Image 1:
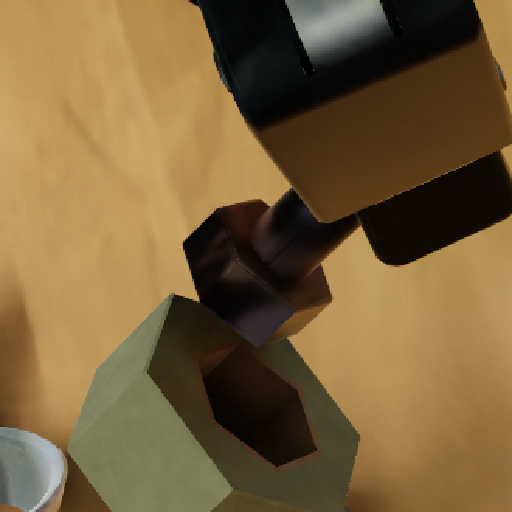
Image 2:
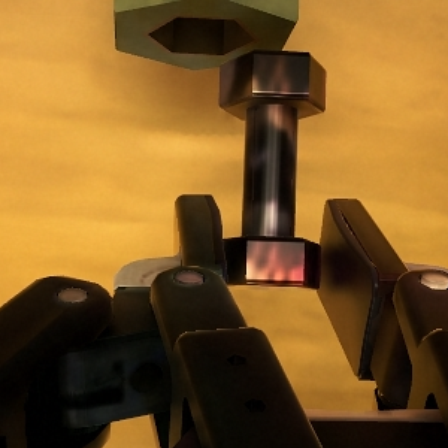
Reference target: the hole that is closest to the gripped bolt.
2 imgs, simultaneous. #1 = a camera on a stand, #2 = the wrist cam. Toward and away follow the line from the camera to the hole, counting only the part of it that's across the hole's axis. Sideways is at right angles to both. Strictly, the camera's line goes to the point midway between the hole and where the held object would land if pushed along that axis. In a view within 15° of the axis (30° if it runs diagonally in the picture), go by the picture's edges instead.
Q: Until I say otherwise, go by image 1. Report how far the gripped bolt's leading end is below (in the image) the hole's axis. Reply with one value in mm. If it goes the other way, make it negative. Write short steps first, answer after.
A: Leading end at [234, 293], hole at [257, 405]
Gap along the axis ≈ 6.7 mm
Pushed straight in, it lands at [208, 320]
Its miss has a component of 95.1 px toward the top of the picture
Scale that way ≈ 6.57 px/mm
Offset = 95.1 / 6.57 = 14.5 mm
Final answer: -14.5
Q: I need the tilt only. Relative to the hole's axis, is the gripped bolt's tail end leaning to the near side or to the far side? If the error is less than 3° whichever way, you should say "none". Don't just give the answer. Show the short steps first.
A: Leading end at [234, 293]
10 mm back along its center line: [276, 253]
If it were straight, that would be at [275, 253]
The difference has a component of 0.7 px to the far side
At about 3.32 px/mm, that's 0.7 / 3.32 = 0.2 mm
Its tail end leans asin(0.2 / 10) = 1° that way, so its leading end points to the near side
Final answer: none
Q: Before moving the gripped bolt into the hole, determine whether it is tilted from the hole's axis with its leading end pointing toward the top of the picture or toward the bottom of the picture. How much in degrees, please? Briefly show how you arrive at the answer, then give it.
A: Leading end at [234, 293]
10 mm back along its center line: [276, 253]
If it were straight, that would be at [275, 253]
The difference has a component of 1.1 px toward the bottom of the picture
At about 6.69 px/mm, that's 1.1 / 6.69 = 0.2 mm
Its tail end leans asin(0.2 / 10) = 1° that way, so its leading end points toward the top of the picture
Final answer: Up, 1°
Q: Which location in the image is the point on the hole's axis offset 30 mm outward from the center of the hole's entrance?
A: [383, 284]
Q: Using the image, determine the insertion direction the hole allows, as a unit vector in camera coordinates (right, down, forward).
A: [-0.61, 0.55, 0.57]
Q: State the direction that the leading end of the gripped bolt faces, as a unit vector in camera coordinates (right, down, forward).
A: [-0.63, 0.54, 0.55]
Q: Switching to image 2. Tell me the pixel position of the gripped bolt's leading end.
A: [273, 62]
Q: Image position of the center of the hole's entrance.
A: [201, 37]
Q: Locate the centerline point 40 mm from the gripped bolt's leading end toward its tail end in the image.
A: [267, 249]
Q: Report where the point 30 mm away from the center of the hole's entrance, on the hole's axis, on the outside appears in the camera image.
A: [196, 172]
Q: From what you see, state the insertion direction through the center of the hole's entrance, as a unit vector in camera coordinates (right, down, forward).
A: [0.04, -1.00, 0.07]
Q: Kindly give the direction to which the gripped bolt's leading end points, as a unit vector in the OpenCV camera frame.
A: [0.04, -1.00, 0.05]
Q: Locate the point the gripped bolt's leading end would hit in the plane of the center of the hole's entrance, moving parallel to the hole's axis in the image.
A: [274, 31]
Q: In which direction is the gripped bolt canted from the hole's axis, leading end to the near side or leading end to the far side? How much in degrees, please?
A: Near side, 1°
